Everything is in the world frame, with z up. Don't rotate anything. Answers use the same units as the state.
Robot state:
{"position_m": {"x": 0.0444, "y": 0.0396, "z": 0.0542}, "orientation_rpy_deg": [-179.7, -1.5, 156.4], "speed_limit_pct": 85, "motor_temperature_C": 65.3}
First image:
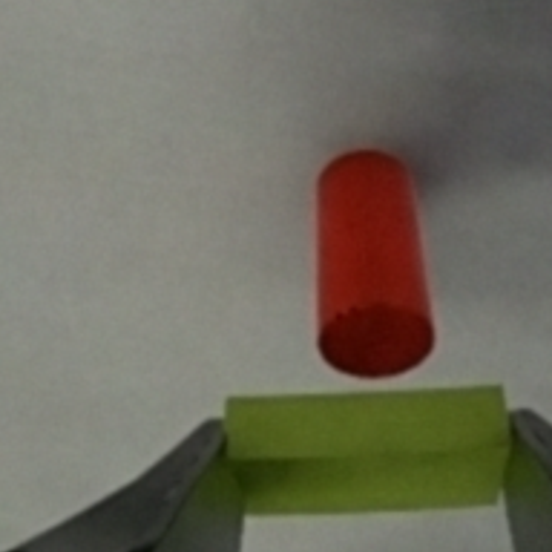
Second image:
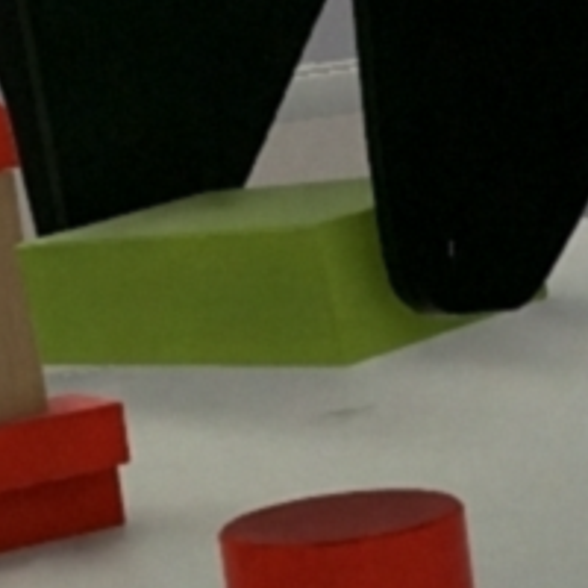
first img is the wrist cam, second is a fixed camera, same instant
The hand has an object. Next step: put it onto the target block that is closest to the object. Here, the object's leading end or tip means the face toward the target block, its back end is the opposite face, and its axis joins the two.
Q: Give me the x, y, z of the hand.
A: {"x": 0.0444, "y": 0.0396, "z": 0.0542}
